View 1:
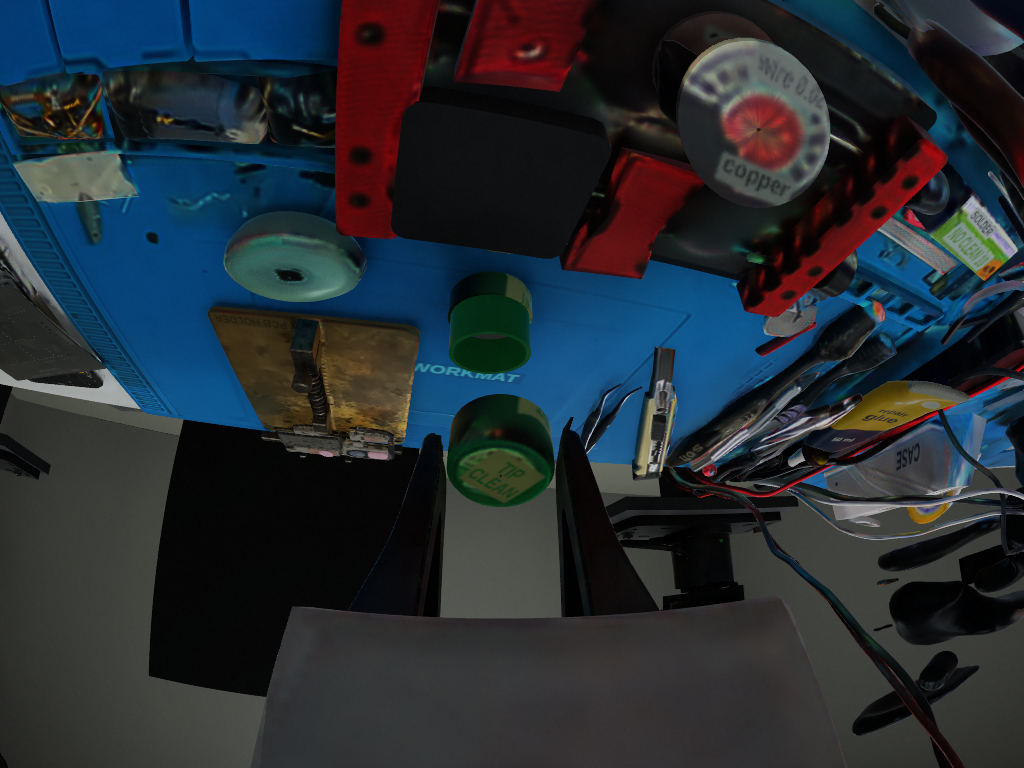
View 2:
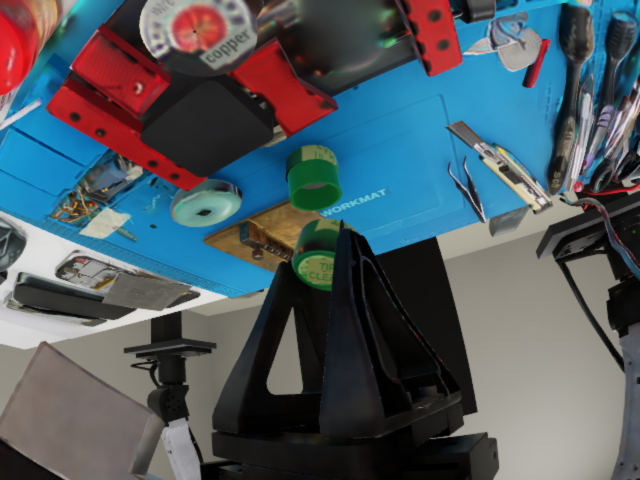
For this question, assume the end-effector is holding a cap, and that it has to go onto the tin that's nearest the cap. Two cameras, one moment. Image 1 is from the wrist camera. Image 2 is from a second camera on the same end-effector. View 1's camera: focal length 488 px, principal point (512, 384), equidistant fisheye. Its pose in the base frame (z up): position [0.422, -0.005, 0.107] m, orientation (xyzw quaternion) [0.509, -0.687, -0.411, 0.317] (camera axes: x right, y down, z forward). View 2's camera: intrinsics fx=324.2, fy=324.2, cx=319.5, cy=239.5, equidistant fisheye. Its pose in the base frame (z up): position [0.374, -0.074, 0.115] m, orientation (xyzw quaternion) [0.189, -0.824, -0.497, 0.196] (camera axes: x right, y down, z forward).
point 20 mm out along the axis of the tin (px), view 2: (321, 232)

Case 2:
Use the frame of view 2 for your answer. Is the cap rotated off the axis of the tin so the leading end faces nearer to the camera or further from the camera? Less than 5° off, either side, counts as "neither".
further

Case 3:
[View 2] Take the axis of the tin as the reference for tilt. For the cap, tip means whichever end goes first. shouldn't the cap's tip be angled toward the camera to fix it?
yes
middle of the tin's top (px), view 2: (316, 197)

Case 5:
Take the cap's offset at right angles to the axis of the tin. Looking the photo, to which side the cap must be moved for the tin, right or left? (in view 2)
Left

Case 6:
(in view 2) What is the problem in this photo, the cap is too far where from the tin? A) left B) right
B
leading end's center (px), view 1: (500, 434)
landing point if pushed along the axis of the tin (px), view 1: (500, 356)
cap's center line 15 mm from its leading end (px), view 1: (500, 470)
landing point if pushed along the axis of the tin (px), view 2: (322, 195)
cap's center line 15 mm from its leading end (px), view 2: (325, 268)
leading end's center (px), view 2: (331, 243)
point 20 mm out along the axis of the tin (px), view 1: (489, 411)
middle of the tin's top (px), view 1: (489, 354)

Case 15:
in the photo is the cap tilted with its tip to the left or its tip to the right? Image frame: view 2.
right

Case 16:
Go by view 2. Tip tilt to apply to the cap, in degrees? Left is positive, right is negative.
+16°

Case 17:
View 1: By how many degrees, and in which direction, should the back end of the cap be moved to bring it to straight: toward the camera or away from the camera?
27°, away from the camera
